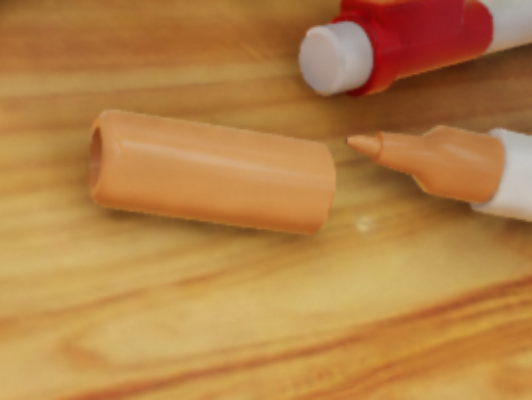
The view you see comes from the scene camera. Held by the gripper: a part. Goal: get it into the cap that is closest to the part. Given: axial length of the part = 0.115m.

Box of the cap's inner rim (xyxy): [300, 150, 334, 228]

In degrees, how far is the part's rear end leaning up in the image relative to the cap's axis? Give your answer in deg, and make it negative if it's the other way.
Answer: -2

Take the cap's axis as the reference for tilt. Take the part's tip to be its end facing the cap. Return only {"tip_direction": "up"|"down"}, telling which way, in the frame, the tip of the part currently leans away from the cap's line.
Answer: {"tip_direction": "up"}
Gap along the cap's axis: 5.5 mm

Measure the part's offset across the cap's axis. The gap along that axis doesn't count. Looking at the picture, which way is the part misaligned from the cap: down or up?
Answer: Up

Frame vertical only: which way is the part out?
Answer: Toward the top
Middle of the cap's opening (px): [316, 189]
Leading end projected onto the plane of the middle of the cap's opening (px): [312, 135]

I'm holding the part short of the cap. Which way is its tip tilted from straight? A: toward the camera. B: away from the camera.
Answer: B
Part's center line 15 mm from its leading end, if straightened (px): [432, 156]
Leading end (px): [346, 141]
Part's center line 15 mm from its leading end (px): [434, 159]
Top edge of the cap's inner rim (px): [322, 149]

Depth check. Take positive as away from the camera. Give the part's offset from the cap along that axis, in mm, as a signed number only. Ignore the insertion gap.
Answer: +4.4

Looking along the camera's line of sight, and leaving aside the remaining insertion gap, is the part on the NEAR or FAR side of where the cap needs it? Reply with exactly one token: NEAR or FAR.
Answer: FAR
